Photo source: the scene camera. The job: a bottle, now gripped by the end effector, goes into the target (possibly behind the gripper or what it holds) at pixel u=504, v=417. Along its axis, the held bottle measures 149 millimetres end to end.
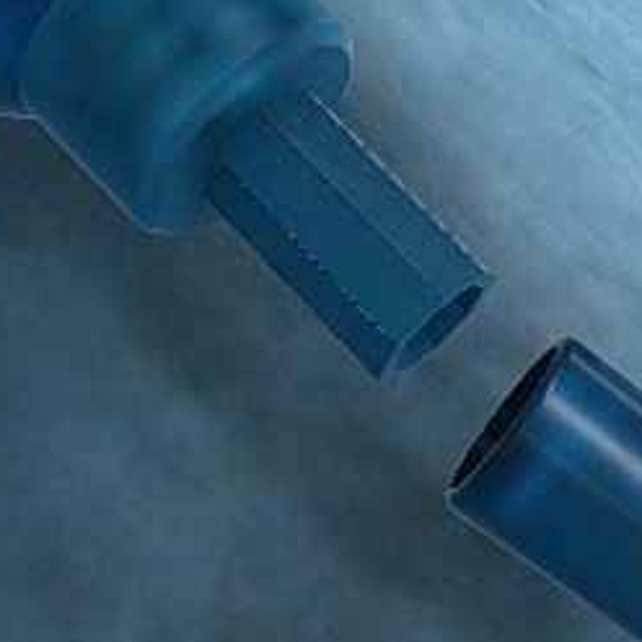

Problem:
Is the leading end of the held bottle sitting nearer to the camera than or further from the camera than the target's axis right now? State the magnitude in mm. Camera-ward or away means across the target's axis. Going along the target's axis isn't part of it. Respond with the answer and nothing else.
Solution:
1.4 mm nearer
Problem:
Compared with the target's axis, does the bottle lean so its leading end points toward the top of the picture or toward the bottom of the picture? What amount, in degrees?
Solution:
9° down
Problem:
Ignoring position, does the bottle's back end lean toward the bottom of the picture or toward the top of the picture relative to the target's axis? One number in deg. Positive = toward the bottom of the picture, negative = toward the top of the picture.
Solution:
-9
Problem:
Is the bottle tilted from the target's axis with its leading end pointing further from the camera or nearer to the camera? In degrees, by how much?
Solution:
15° nearer
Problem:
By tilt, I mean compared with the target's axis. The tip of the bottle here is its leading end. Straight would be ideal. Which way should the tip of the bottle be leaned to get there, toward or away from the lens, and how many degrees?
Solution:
Away from the lens, 15°
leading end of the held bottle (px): [437, 328]
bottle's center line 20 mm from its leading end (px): [280, 166]
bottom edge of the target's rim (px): [450, 489]
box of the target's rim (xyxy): [451, 346, 557, 488]
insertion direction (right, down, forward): [0.80, 0.60, 0.03]
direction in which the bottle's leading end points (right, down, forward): [0.68, 0.70, -0.23]
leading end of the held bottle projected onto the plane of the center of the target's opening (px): [524, 392]
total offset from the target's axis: 3.0 mm
